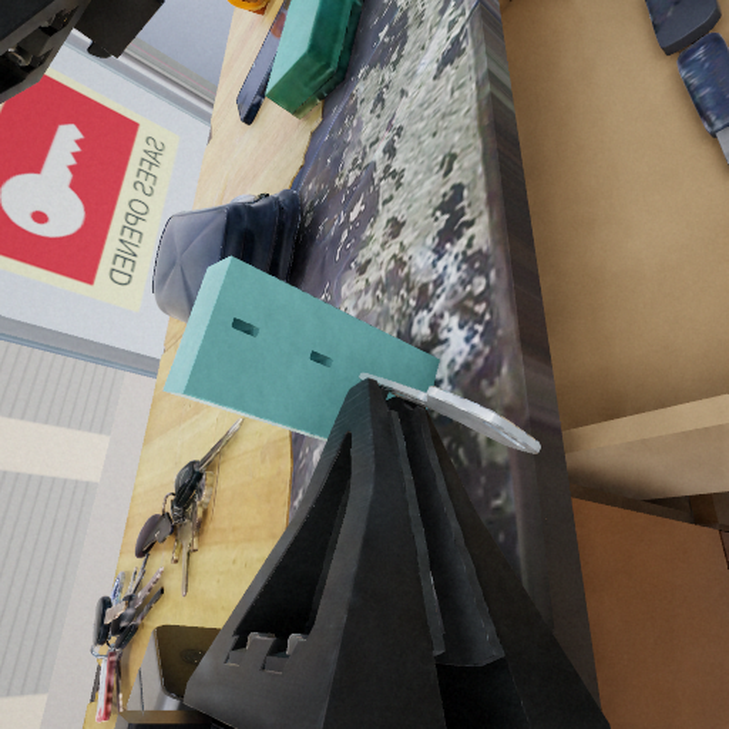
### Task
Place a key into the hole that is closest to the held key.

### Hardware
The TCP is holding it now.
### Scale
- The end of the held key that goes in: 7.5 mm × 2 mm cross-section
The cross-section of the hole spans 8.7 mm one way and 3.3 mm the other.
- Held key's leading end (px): (362, 377)
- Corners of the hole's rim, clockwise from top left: (312, 350), (333, 359), (330, 368), (309, 359)
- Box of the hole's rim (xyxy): [309, 350, 333, 368]
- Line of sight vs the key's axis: 31°
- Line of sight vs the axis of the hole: 31°
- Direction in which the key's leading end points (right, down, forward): [-0.48, -0.15, 0.86]
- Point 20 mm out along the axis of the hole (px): (355, 358)
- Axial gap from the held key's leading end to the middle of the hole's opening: 24 mm
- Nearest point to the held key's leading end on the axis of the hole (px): (363, 357)
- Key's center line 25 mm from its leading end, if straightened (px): (419, 378)
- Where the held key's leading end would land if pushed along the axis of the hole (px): (320, 376)

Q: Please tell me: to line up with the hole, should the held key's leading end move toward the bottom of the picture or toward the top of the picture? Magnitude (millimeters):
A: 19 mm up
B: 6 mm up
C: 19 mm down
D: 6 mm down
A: B

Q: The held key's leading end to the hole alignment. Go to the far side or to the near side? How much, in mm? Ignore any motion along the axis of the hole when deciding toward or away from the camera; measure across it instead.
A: 0 mm

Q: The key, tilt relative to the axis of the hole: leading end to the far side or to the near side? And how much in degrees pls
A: 6° to the far side

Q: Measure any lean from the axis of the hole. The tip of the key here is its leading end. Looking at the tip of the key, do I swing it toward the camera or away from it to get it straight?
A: Toward

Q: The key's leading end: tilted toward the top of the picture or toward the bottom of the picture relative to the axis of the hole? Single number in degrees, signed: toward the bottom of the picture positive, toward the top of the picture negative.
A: -9

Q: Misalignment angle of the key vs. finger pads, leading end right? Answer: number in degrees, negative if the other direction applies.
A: -5

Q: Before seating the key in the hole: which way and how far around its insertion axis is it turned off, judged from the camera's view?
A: clockwise 9°

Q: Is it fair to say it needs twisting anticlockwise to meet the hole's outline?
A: Yes
